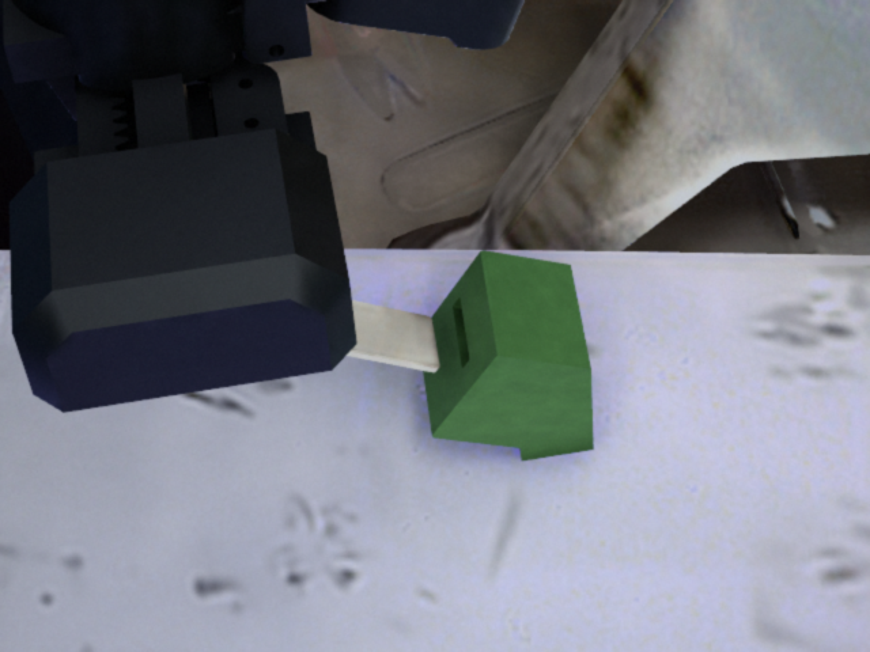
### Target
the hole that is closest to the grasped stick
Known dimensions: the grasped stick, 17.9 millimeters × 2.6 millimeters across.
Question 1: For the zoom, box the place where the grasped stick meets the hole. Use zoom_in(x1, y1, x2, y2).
zoom_in(340, 240, 520, 420)
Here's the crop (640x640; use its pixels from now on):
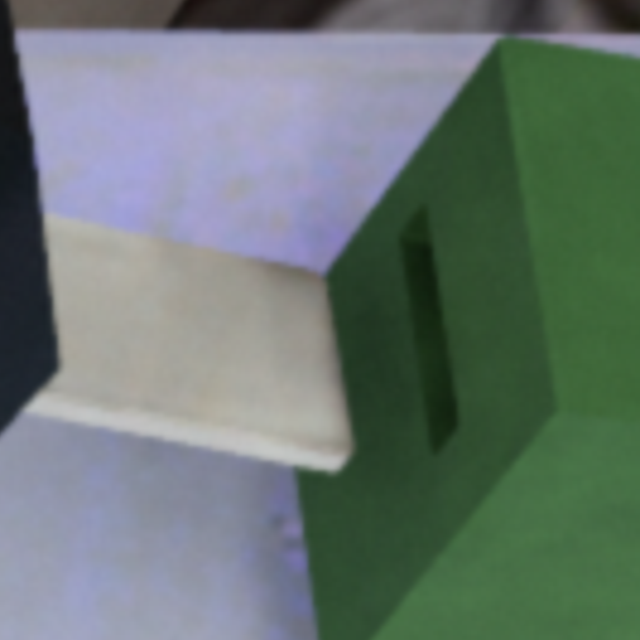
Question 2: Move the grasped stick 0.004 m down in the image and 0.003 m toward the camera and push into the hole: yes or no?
No. That move goes the wrong way. Swing the grasped stick's rear end 3° down in the image, pivoting on its leading end. Turn it 5° clockwise, as seen from its rear end. Shift the grasped stick 0.004 m up in the image and 0.003 m toward the camera. Then guide it straight in.
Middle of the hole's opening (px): (428, 328)
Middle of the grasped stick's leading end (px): (335, 372)
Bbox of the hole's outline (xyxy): [398, 199, 459, 459]
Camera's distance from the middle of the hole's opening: 48.8 cm
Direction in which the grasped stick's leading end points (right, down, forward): [0.89, 0.18, 0.42]
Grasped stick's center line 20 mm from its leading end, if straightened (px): (90, 337)
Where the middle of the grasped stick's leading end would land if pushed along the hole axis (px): (404, 382)
